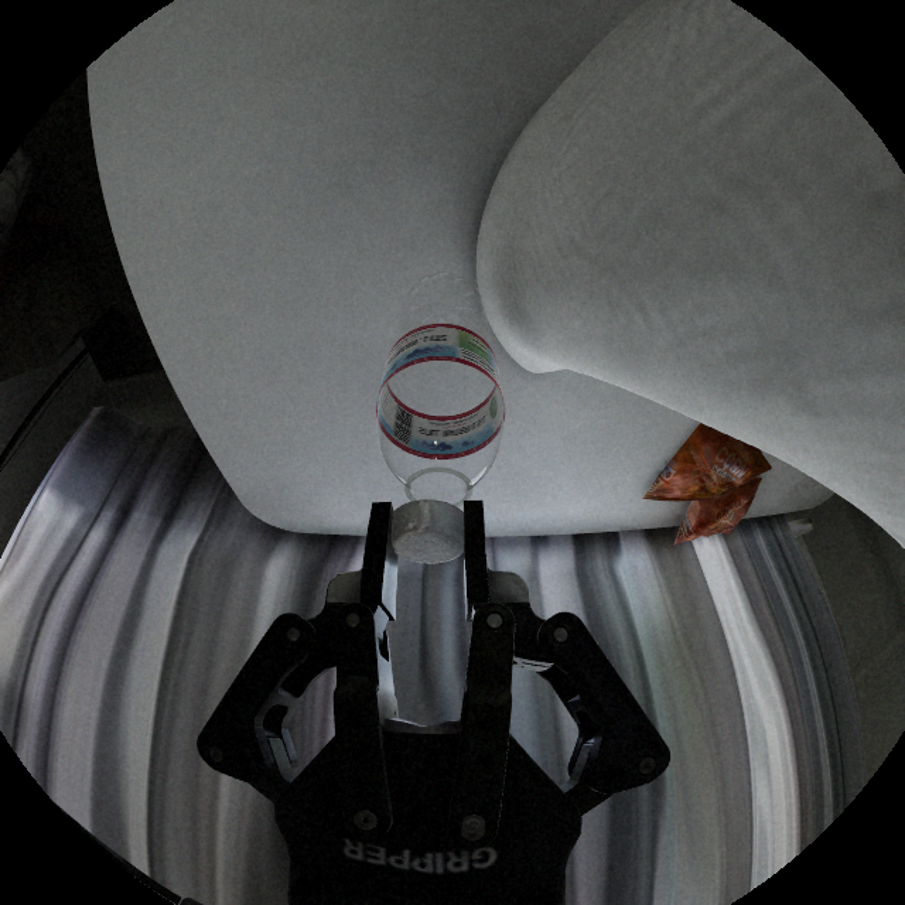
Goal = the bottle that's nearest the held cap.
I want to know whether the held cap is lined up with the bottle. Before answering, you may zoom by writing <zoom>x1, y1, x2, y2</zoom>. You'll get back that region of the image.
<zoom>350, 450, 500, 600</zoom>
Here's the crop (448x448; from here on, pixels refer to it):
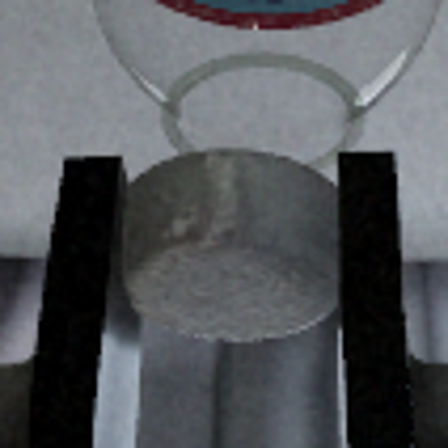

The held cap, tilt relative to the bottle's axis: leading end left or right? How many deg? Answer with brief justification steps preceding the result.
Leading end at (233, 212)
10 mm back along its center line: (232, 282)
If it were straight, that would be at (231, 281)
The difference has a component of 1.0 px right
At about 8.36 px/mm, that's 1.0 / 8.36 = 0.1 mm
Its back end leans asin(0.1 / 10) = 1° that way, so its leading end points left
So: 1° left

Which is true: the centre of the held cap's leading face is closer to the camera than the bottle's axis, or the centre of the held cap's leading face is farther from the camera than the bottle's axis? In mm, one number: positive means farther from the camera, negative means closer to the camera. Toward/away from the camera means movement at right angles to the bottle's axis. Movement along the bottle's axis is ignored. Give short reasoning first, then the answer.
Leading end at (233, 212), bottle at (262, 186)
Gap along the axis ≈ 6.0 mm
Pushed straight on, it lands at (235, 173)
Its miss has a component of 12.2 px closer to the camera
Scale that way ≈ 4.38 px/mm
Offset = 12.2 / 4.38 = 2.8 mm
So: -2.8

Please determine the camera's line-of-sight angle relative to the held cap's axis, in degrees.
58

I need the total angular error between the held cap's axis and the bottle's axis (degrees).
1

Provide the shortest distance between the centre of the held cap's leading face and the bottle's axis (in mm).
4.5
